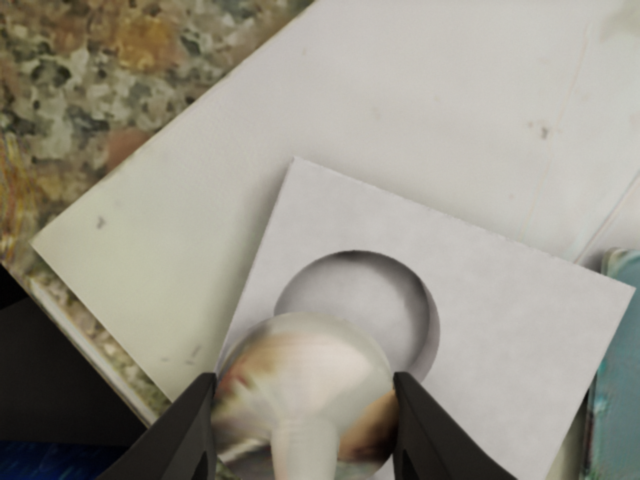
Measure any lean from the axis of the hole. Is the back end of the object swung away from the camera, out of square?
Yes
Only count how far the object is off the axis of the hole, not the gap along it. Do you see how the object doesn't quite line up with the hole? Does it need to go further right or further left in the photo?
It needs to go further right.
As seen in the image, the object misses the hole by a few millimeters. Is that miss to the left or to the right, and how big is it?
To the left, 12.0 mm
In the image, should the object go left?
No
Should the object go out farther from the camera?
No
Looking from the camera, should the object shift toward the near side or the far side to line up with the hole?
Near side
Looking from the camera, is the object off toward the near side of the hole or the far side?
Far side
